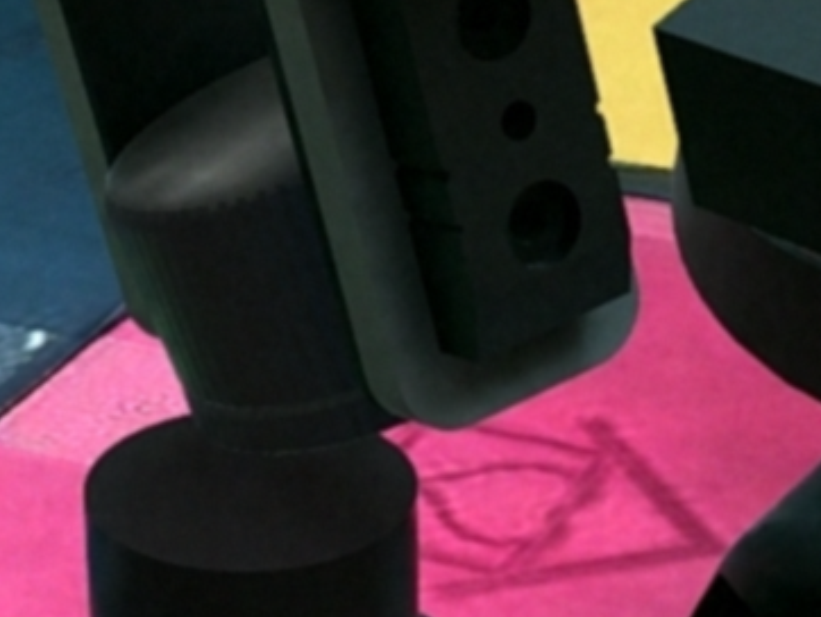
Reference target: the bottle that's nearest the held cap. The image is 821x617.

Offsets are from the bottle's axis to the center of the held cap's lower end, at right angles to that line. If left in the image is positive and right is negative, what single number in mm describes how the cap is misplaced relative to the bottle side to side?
-11.3 mm
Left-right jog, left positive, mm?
11.3 mm
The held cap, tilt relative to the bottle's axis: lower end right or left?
Right
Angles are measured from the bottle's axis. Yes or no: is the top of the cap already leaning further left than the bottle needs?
yes
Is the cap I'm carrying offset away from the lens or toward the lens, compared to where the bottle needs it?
It's offset away from the lens.
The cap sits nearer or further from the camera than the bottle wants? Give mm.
Further, 2.6 mm.
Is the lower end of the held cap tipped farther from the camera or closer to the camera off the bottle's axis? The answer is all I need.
Closer
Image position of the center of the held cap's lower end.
[385, 353]
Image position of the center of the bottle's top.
[250, 484]
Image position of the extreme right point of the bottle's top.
[420, 480]
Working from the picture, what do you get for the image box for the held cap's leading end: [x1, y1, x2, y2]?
[200, 252, 576, 463]
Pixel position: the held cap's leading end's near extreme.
[386, 439]
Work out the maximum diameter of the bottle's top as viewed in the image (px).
335
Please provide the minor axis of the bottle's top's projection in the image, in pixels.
165
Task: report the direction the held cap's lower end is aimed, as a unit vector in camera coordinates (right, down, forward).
[0.40, 0.84, 0.36]
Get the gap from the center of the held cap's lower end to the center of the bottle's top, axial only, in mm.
10.5
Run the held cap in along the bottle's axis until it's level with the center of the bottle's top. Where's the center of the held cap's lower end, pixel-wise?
[386, 465]
